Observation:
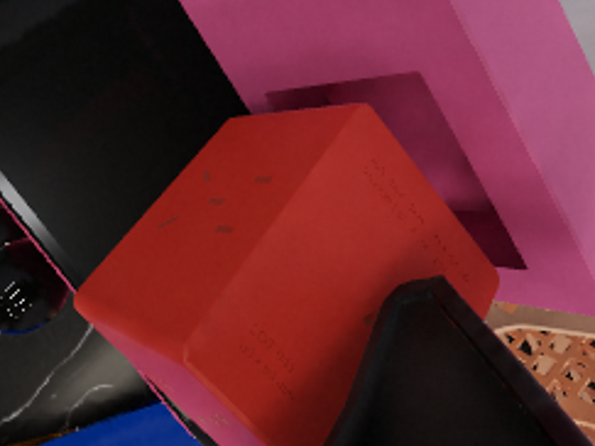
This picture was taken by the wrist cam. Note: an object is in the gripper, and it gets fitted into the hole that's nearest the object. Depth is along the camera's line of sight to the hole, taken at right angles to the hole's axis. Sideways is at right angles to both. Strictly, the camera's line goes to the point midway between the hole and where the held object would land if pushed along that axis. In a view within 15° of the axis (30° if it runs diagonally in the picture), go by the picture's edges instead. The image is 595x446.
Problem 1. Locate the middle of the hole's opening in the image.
(386, 175)
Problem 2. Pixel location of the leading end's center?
(358, 188)
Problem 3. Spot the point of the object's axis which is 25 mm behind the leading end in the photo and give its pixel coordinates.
(304, 269)
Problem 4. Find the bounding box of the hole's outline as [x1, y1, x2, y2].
[263, 70, 529, 271]
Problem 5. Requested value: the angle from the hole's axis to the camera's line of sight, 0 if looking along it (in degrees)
56.7
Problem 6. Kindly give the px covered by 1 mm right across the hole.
3.8
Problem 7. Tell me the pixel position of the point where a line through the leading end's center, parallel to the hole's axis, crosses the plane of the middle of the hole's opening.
(374, 166)
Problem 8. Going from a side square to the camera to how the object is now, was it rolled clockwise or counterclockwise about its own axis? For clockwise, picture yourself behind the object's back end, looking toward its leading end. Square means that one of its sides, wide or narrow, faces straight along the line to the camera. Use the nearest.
Clockwise
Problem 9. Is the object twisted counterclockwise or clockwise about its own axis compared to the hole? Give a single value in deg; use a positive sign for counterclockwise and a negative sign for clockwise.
3.0
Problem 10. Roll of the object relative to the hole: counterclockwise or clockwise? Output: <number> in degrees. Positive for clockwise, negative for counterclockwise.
-3.0
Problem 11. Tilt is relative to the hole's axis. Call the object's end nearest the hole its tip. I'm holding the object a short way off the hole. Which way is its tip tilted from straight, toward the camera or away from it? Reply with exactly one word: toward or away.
toward
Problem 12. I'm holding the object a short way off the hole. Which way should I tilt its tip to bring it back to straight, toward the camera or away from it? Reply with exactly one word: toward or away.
away
